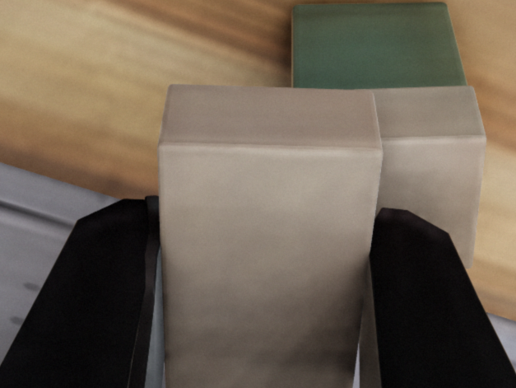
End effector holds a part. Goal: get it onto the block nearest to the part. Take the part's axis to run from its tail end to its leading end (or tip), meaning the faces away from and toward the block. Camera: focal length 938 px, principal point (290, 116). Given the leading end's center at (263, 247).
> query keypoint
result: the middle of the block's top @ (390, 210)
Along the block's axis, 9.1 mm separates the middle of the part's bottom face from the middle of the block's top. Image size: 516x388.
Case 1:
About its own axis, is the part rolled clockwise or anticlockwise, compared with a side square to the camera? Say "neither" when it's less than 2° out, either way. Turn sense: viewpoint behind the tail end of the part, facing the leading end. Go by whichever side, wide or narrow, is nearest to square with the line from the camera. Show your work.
Across its leading end, its midline runs from (171, 244) to (355, 249)
Square to the camera, that would run from (171, 246) to (355, 247)
So it's rolled about 1° clockwise
Final answer: neither
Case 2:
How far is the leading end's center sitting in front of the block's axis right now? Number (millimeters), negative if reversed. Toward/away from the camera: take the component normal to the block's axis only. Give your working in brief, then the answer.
Leading end at (263, 247), block at (390, 210)
Gap along the axis ≈ 9.1 mm
Pushed straight on, it lands at (265, 206)
Its miss has a component of 9.2 px toward the viewer
Scale that way ≈ 4.46 px/mm
Offset = 9.2 / 4.46 = 2.1 mm
Final answer: +2.1
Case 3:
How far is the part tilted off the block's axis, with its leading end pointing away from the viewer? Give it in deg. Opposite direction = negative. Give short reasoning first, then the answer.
Leading end at (263, 247)
10 mm back along its center line: (263, 293)
If it were straight, that would be at (262, 296)
The difference has a component of 3.1 px toward the viewer
At about 4.6 px/mm, that's 3.1 / 4.6 = 0.7 mm
Its tail end leans asin(0.7 / 10) = 4° that way, so its leading end points away from the viewer
Final answer: +4
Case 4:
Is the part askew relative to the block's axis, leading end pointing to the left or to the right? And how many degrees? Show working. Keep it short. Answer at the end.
Leading end at (263, 247)
10 mm back along its center line: (263, 293)
If it were straight, that would be at (262, 296)
The difference has a component of 1.4 px to the right
At about 6.82 px/mm, that's 1.4 / 6.82 = 0.2 mm
Its tail end leans asin(0.2 / 10) = 1° that way, so its leading end points to the left
Final answer: 1° left
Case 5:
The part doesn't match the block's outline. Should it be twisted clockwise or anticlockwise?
anticlockwise
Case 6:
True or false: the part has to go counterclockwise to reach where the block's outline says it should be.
True.
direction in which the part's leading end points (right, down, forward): [-0.02, -0.56, 0.83]
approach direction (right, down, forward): [0.00, -0.62, 0.79]
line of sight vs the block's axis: 44°
